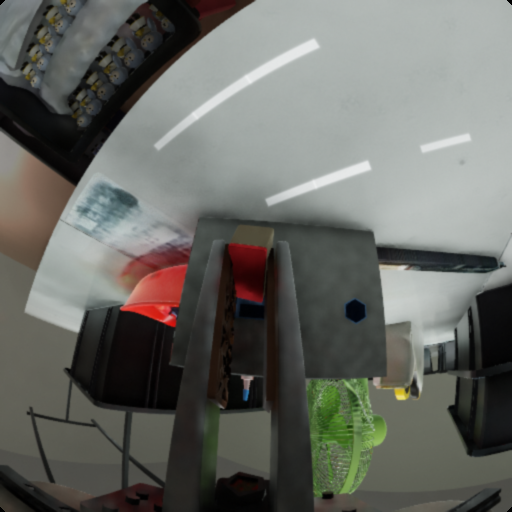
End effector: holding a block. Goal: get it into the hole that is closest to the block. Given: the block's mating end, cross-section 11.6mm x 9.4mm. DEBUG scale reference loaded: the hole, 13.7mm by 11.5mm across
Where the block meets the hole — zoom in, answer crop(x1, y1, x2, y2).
crop(190, 220, 330, 360)
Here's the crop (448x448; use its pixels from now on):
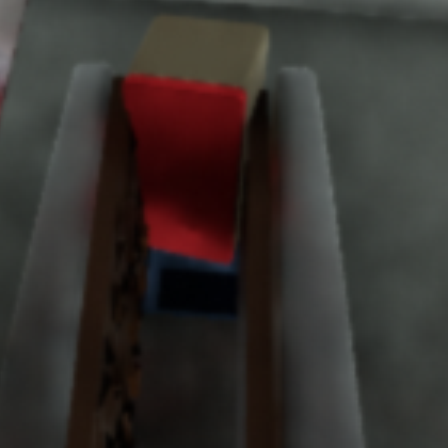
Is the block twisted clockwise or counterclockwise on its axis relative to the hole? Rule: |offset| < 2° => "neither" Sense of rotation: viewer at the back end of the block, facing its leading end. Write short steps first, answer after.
Across its leading end, its midline runs from x=157, y=216 to x=240, y=237
Matched to the hole, that would run from x=155, y=223 to x=241, y=230
So it's rolled about 12° clockwise
So: clockwise
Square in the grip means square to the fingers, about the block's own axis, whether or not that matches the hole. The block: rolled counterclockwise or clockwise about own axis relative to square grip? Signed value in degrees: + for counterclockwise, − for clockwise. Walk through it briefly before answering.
Across its leading end, its midline runs from x=157, y=216 to x=240, y=237
Square in the fingers, that would run from x=155, y=225 to x=241, y=228
So it's rolled about 15° clockwise
So: -15
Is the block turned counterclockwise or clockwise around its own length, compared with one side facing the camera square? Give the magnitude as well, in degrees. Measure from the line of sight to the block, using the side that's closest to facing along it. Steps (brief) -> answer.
Across its leading end, its midline runs from x=157, y=216 to x=240, y=237
Square to the camera, that would run from x=155, y=228 to x=241, y=225
So it's rolled about 19° clockwise
So: clockwise, 19°
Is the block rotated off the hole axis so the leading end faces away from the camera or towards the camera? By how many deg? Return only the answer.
towards, 10°
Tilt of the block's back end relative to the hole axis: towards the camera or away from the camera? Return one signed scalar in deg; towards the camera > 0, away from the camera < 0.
-10
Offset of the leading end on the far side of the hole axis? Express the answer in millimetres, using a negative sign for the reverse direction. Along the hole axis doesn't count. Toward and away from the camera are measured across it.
3.4
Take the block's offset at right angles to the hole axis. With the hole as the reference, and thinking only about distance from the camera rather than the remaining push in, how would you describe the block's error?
Further from the camera than the target
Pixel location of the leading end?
x=198, y=227
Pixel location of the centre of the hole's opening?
x=198, y=271
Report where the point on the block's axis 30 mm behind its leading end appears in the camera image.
x=193, y=74
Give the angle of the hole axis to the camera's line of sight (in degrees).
16°
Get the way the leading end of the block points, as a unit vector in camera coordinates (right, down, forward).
[0.01, 0.61, 0.80]
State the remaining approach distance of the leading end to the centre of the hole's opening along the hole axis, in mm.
9.1 mm
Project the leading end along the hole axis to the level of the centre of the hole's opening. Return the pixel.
x=199, y=248
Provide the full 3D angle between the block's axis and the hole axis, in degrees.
10°
